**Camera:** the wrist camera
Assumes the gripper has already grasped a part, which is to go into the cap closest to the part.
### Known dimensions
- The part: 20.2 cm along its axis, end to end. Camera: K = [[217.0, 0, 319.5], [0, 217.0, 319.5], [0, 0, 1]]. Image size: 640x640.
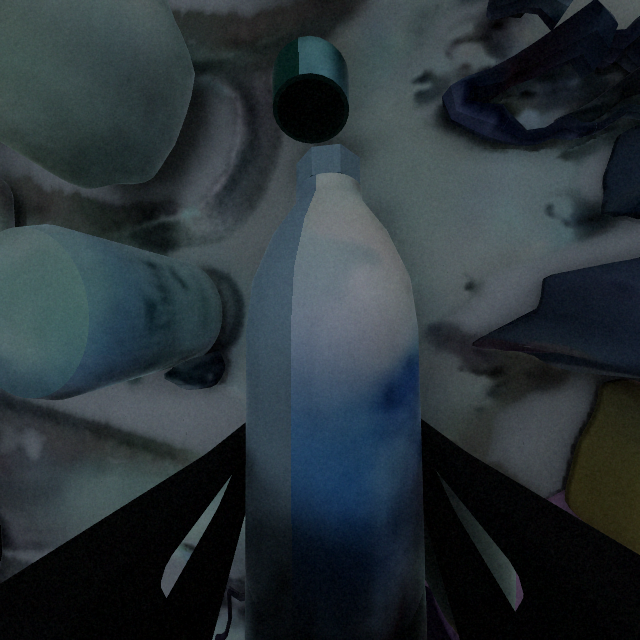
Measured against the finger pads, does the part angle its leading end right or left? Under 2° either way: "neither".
neither
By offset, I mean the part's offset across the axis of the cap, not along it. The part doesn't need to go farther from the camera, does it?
Yes, it does.
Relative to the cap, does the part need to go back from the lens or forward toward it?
Back from the lens, 2.4 mm.
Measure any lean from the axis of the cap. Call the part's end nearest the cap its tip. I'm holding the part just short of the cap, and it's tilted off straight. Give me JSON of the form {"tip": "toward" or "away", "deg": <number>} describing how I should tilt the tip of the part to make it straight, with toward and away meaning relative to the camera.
{"tip": "toward", "deg": 5}
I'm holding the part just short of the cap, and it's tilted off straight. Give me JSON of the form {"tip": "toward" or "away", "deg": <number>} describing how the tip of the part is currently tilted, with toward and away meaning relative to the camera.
{"tip": "away", "deg": 5}
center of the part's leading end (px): (328, 170)
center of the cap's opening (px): (311, 114)
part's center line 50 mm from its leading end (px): (329, 281)
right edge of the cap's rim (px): (344, 114)
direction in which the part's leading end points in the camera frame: [-0.01, -1.00, 0.04]
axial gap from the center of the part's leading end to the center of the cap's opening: 26.2 mm
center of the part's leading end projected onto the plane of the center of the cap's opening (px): (328, 109)
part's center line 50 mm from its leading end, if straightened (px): (329, 283)
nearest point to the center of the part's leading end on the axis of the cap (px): (311, 174)
